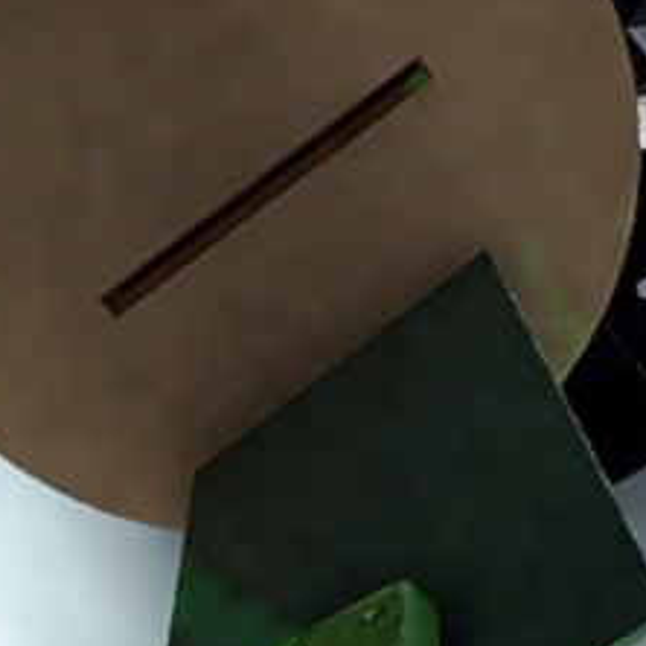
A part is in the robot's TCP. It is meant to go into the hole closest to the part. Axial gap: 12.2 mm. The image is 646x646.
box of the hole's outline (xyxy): [98, 55, 434, 318]
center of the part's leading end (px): (338, 365)
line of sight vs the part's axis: 25°
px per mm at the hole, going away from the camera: 4.8
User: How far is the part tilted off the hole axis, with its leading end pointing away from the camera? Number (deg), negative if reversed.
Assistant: -3
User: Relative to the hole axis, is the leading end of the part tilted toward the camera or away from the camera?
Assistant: toward
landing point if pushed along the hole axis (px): (332, 346)
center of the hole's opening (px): (265, 189)
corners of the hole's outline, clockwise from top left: (98, 299), (419, 55), (434, 78), (116, 318)
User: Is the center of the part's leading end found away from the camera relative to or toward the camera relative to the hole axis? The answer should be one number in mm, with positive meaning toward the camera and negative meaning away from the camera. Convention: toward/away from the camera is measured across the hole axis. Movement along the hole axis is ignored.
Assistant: -37.9
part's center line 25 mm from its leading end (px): (343, 420)
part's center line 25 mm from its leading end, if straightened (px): (352, 411)
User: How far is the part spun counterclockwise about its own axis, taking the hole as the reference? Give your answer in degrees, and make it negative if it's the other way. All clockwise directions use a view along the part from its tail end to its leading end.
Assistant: 3
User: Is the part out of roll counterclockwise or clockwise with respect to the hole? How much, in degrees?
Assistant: counterclockwise, 3°
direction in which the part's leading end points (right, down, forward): [-0.11, -0.41, 0.91]
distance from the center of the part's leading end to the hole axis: 38.1 mm
